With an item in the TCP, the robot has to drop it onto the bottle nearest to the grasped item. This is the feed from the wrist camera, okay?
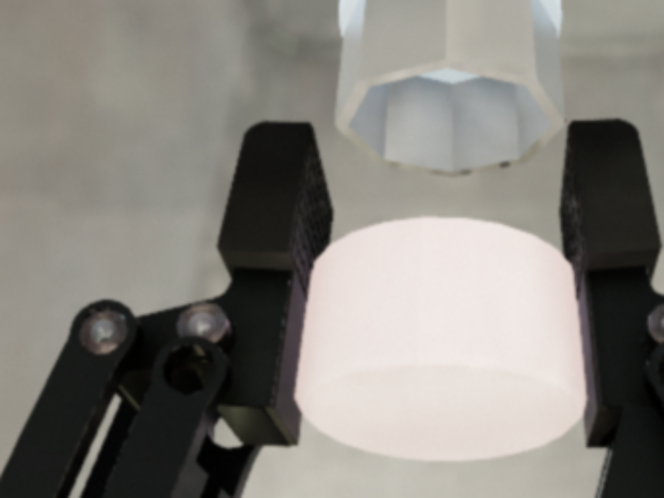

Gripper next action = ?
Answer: Swing the item's rear end 12° to the far side, pivoting on its leading end. Shift the item 14 mm to the near side. Then guide it straight on.

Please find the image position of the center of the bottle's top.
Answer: (450, 125)

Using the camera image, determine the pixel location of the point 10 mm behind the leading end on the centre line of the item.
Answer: (441, 369)

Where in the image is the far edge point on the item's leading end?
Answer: (443, 348)

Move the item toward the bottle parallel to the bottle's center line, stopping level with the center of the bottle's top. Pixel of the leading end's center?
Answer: (443, 184)

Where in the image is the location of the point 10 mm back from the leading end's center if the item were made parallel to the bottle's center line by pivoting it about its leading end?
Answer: (442, 375)
